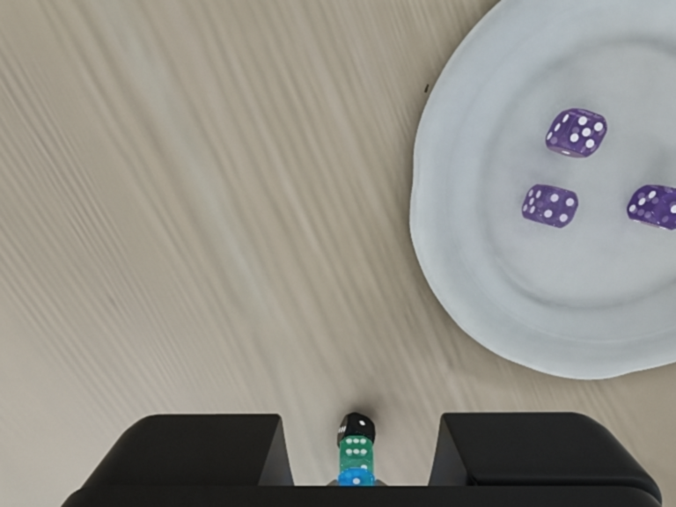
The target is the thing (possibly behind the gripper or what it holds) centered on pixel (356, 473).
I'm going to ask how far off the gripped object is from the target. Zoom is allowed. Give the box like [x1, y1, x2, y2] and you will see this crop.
[300, 407, 400, 507]
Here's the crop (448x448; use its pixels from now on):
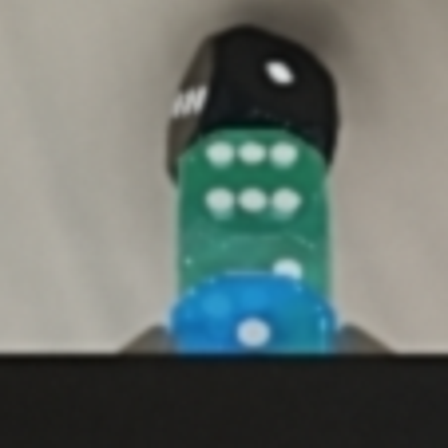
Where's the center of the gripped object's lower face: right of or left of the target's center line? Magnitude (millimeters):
Left, 0.3 mm
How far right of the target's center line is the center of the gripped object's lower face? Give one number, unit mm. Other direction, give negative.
-0.3
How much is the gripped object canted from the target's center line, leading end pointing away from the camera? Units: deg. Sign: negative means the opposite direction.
0
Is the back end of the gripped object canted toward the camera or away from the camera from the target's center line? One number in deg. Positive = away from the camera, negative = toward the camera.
0
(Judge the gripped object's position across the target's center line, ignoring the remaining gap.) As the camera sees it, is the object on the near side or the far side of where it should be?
the near side
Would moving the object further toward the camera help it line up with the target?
No
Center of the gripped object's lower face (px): [252, 333]
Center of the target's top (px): [254, 299]
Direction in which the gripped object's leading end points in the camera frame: [0.03, -0.22, 0.97]
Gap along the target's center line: 5.4 mm
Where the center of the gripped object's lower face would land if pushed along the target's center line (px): [251, 283]
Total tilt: 0°
